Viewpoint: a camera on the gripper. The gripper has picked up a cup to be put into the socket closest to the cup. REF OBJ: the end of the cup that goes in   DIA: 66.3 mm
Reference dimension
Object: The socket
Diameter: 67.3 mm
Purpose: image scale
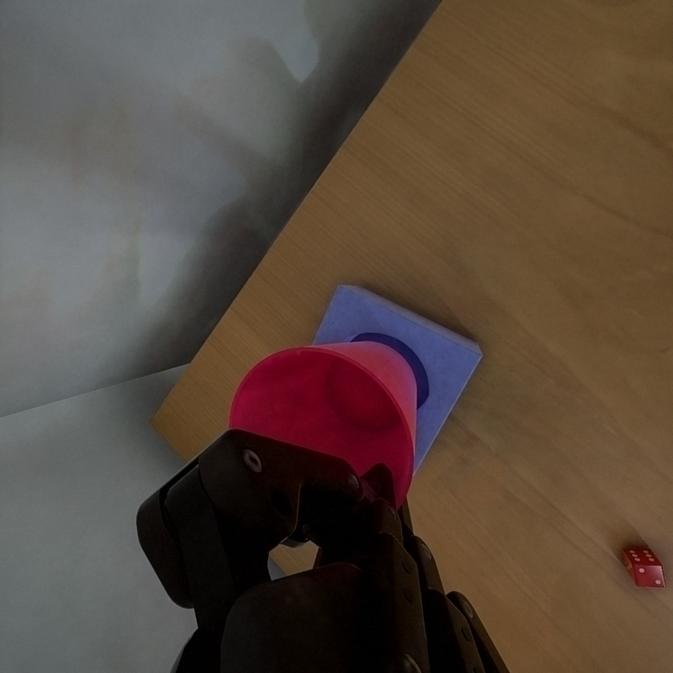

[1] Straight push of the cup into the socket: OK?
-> Not yet. Swing the cup's back end 2.3 degrees right, pivoting on its leading end. Shift the cup 0.9 mm right and 0.8 mm toward the bottom of the picture. Then push it straight in.
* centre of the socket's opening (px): (372,387)
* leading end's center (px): (369,387)
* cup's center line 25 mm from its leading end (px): (357,399)
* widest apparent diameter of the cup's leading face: 95 px
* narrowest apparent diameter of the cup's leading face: 87 px
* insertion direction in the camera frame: [0.31, -0.11, 0.94]
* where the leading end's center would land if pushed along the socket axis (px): (370,385)
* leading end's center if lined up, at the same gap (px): (370,388)
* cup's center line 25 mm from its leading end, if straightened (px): (358,398)
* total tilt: 2.8 degrees
